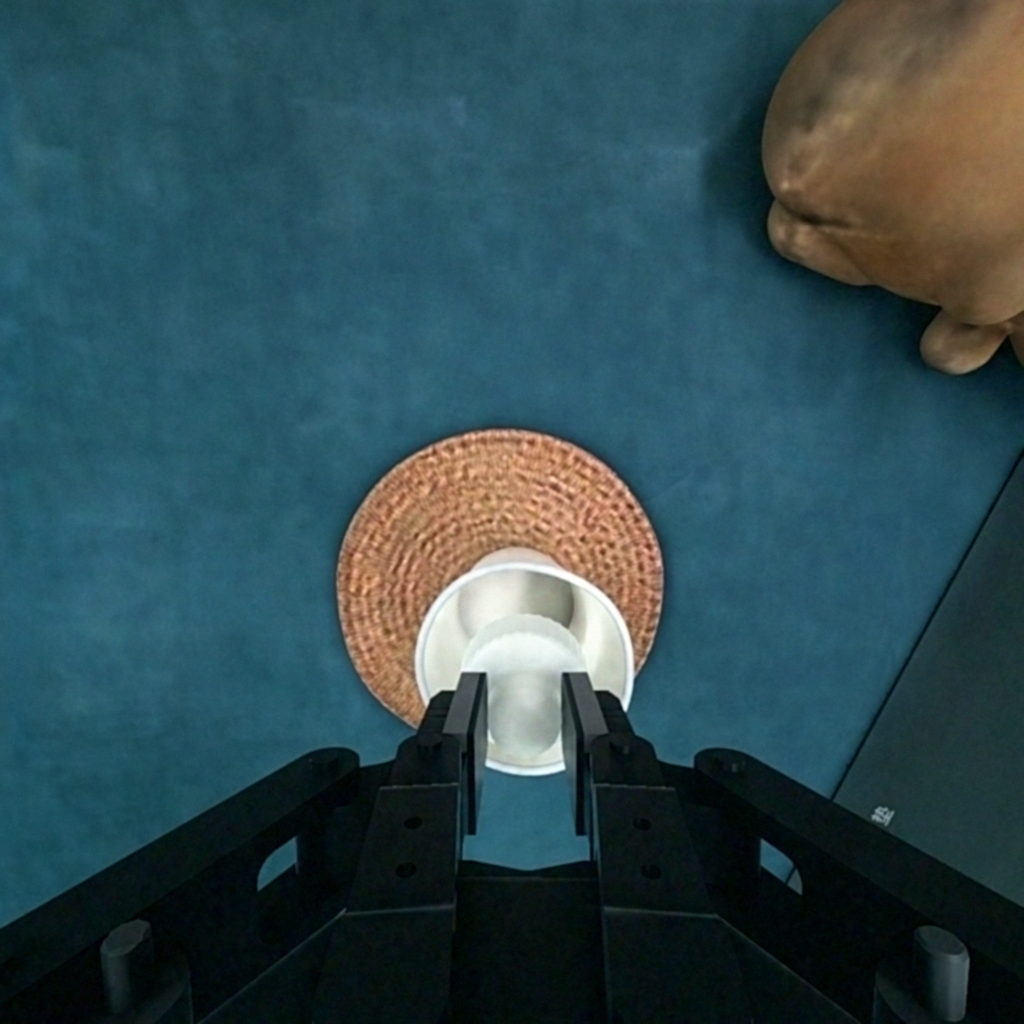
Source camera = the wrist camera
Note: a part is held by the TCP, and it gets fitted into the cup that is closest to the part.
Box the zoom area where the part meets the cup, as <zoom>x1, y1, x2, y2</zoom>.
<zoom>360, 450, 780, 870</zoom>
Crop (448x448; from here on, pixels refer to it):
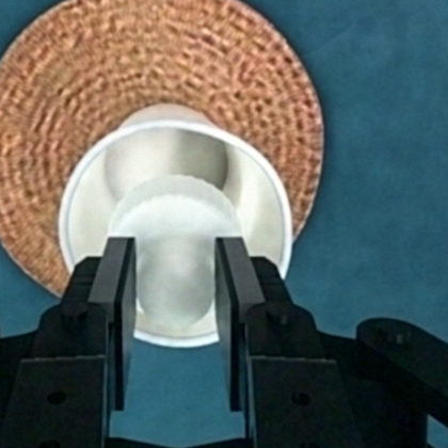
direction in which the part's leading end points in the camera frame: [0.01, -0.23, 0.97]
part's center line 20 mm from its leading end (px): (175, 275)
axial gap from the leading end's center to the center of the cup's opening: 11.5 mm
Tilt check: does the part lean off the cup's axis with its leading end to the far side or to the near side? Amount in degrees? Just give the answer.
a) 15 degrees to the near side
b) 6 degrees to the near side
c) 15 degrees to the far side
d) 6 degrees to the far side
b
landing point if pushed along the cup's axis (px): (172, 222)
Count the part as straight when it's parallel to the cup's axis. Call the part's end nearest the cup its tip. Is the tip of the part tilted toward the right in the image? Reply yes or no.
yes
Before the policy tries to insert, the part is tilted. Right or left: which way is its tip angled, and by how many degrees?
Right, 4 degrees
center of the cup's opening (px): (175, 236)
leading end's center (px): (174, 236)
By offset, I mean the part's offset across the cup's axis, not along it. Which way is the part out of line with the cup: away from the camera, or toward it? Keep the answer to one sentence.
It is out of line toward the camera.
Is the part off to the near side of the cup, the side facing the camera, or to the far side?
near
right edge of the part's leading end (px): (241, 227)
